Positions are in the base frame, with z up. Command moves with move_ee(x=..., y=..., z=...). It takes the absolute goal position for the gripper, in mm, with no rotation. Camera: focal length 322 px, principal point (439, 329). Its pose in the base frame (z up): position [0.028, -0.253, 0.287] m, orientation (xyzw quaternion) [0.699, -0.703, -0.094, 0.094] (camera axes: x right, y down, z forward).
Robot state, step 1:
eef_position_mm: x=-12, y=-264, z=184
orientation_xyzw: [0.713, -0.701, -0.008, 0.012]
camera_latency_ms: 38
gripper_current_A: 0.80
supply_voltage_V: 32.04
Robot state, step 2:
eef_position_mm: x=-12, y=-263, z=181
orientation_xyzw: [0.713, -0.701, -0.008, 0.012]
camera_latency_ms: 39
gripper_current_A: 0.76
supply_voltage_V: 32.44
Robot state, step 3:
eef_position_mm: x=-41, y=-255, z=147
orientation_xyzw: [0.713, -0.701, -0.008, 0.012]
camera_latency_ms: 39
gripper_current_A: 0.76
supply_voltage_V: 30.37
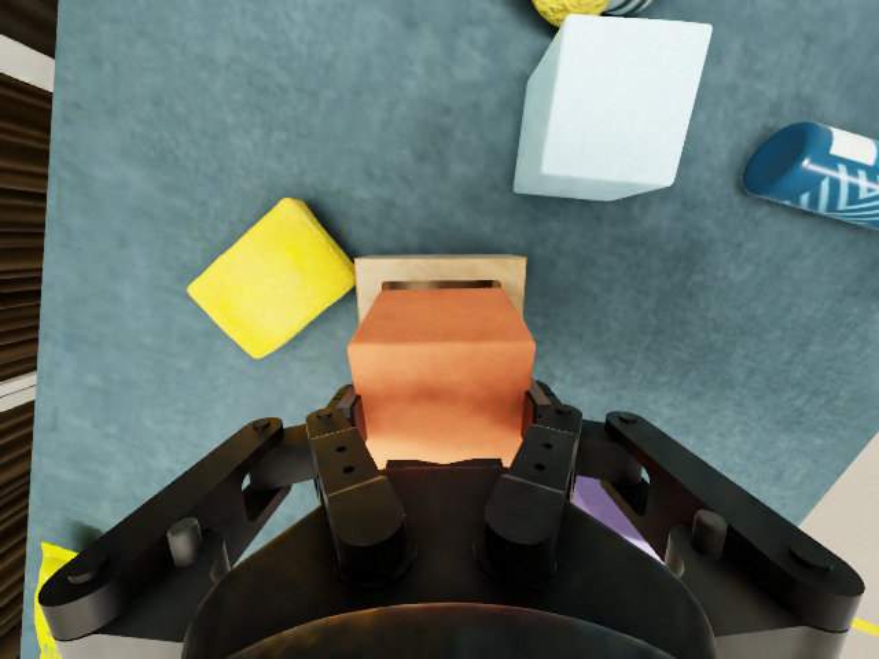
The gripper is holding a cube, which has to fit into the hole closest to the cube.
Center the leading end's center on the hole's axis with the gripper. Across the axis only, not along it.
move_ee(x=-41, y=-255, z=147)
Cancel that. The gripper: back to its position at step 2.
move_ee(x=-12, y=-263, z=181)
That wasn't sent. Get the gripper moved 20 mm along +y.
move_ee(x=-41, y=-235, z=147)
